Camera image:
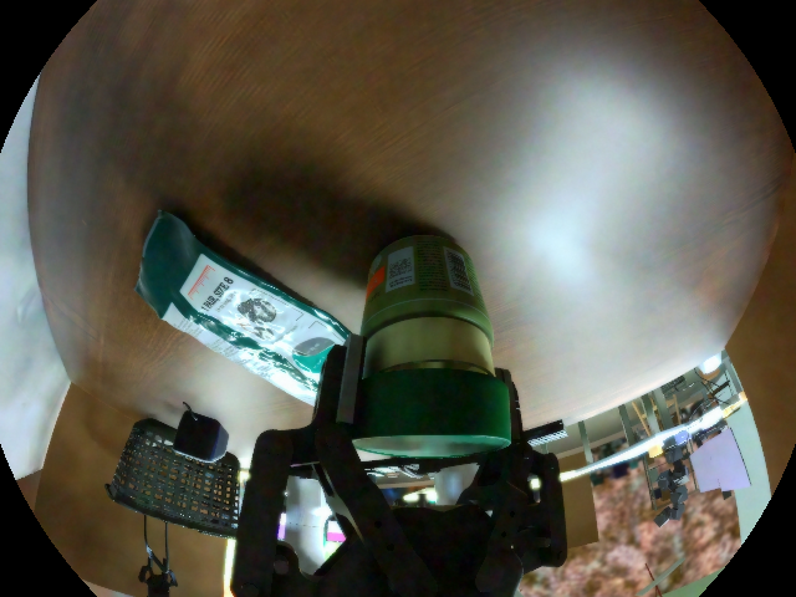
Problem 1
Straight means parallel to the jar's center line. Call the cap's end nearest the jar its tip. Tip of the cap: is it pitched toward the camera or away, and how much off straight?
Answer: Toward, 5°

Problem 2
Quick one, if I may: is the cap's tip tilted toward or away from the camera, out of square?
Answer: Toward

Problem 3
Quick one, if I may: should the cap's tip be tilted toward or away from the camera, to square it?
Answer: Away

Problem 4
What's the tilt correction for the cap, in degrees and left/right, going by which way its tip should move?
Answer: 3° left

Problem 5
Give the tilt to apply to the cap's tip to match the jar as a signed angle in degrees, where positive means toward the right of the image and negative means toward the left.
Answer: -3°

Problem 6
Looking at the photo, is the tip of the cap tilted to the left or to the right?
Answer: To the right.

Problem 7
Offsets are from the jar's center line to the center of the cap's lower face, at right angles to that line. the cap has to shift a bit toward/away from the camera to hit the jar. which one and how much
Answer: away, 4.1 mm

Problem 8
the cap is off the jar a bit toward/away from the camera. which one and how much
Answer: toward, 4.1 mm

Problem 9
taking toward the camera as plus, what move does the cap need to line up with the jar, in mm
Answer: -4.1 mm
